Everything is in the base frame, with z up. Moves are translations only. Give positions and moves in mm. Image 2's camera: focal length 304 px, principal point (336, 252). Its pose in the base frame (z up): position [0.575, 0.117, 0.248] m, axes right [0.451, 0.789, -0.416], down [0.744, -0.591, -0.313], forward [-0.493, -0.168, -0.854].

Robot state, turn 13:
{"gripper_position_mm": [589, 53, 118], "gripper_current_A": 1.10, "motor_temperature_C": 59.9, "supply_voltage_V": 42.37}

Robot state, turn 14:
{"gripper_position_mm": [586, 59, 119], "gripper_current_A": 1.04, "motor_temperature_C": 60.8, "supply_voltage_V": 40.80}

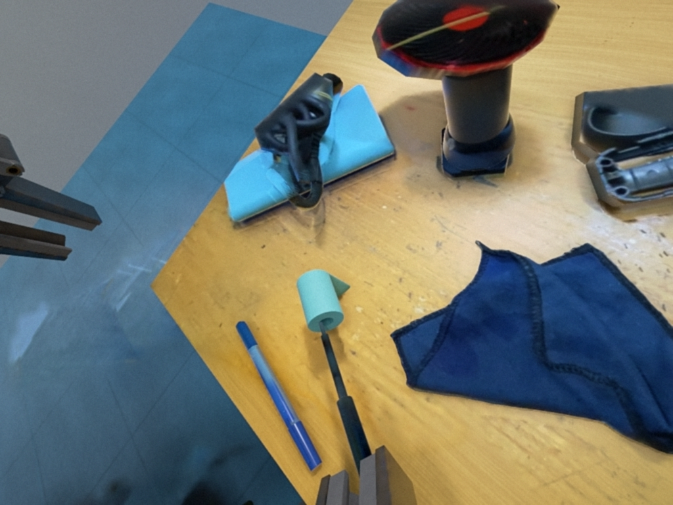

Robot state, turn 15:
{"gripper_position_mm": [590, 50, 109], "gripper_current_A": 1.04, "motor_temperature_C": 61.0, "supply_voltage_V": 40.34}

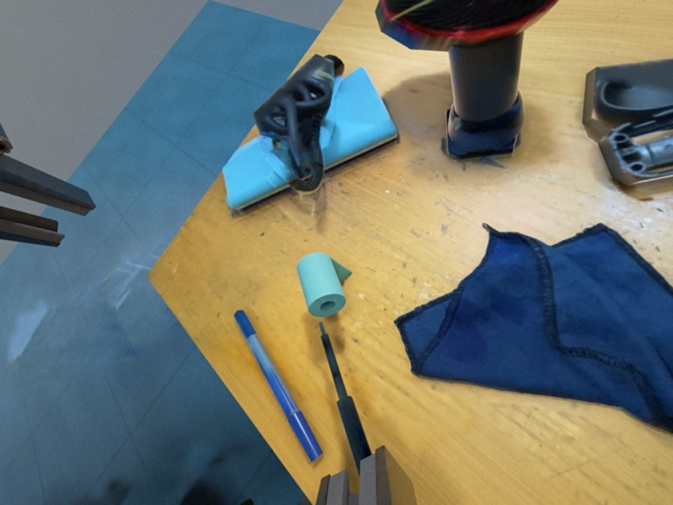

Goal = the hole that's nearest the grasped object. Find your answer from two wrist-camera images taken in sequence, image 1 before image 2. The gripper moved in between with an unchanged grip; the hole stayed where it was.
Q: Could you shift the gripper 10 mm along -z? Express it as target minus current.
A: [0, 0, -10]

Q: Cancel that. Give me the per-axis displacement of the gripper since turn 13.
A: [1, -3, -9]

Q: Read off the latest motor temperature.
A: 61.0 C
